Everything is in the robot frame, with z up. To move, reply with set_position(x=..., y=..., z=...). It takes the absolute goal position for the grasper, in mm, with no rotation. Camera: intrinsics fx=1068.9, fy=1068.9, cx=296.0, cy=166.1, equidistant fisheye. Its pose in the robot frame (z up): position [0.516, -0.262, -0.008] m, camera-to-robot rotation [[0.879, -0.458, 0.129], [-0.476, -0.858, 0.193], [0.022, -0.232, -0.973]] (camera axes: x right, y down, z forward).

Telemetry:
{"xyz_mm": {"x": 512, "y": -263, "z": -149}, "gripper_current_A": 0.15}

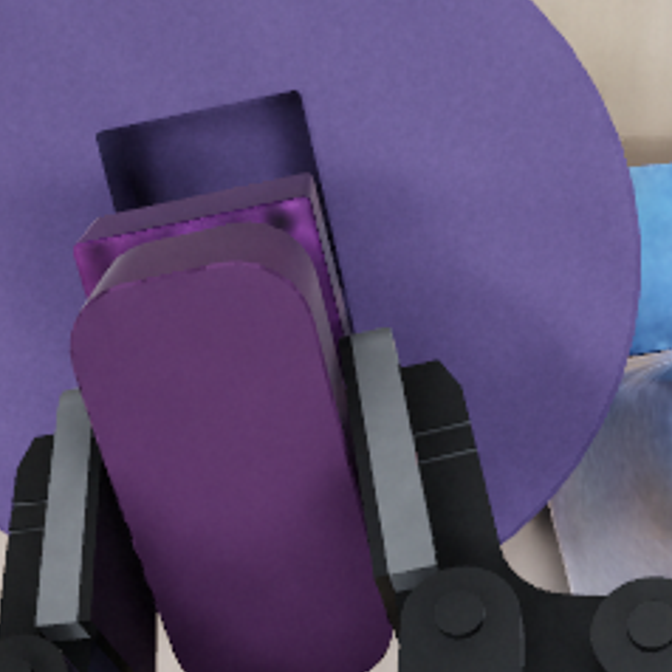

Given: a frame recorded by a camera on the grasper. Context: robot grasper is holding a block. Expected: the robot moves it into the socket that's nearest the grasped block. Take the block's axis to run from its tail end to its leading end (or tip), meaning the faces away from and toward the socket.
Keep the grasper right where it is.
set_position(x=512, y=-263, z=-149)
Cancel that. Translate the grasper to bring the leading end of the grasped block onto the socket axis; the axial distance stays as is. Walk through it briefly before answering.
Now at {"x": 512, "y": -263, "z": -149}
Move by {"x": -3, "y": 6, "z": 1}
x: 512 - 3 = 509
y: -263 + 6 = -257
z: -149 + 1 = -148
Final answer: set_position(x=509, y=-257, z=-148)
